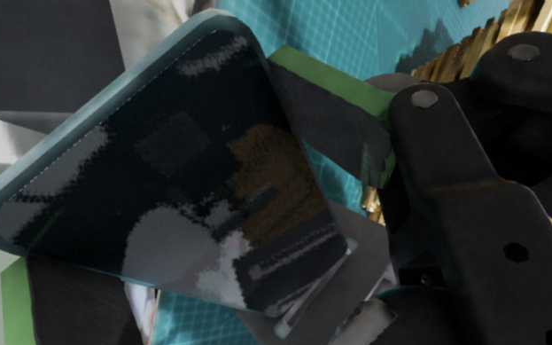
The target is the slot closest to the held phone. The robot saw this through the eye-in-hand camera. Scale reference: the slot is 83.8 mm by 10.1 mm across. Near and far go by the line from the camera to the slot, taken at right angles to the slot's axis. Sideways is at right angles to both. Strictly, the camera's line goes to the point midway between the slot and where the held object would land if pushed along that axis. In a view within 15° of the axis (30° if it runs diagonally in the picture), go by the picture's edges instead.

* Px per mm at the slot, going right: 1.2
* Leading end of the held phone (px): [311, 280]
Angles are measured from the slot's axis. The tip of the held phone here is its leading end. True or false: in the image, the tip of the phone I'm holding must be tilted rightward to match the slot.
False
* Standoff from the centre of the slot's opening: 6.6 mm
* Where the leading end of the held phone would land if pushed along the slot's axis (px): [313, 282]
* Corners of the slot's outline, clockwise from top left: [342, 244], [352, 250], [289, 329], [281, 320]
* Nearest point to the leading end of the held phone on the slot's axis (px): [317, 280]
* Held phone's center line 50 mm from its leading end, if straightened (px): [297, 252]
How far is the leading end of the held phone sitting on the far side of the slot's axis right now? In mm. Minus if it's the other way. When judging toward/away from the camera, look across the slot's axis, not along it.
2.6
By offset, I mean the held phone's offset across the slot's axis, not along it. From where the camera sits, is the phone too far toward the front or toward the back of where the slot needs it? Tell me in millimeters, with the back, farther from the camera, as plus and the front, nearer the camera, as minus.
+2.6 mm
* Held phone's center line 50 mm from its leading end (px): [289, 261]
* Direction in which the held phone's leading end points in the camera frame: [0.39, 0.49, 0.78]
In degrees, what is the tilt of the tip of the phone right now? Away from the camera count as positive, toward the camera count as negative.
+3.7°
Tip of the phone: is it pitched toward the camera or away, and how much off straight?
Away, 3.7°
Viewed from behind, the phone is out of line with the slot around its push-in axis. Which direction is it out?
Clockwise
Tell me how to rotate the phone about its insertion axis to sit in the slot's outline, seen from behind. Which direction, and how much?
Counterclockwise, 10.6 degrees
